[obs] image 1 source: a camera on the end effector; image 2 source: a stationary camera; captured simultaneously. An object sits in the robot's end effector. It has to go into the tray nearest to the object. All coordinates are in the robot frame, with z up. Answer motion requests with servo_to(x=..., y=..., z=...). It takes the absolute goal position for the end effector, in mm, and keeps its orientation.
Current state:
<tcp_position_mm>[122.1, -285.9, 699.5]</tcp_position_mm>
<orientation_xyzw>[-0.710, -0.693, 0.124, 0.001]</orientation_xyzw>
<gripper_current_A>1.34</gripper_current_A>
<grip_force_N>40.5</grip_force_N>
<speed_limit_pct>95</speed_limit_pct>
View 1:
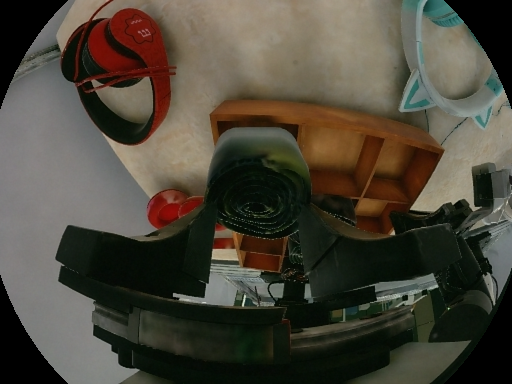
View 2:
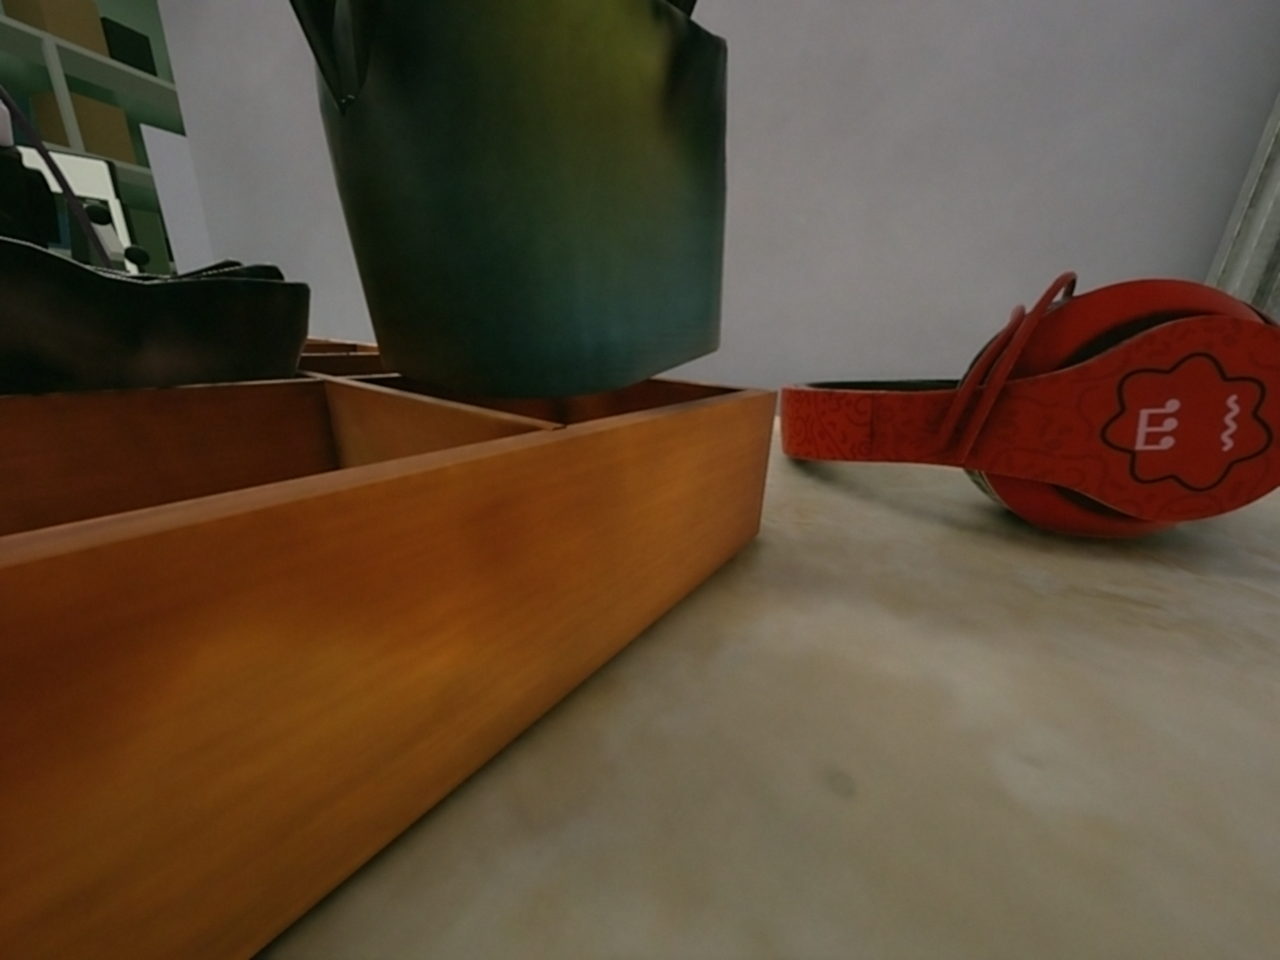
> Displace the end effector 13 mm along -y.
servo_to(x=122.1, y=-298.9, z=699.5)
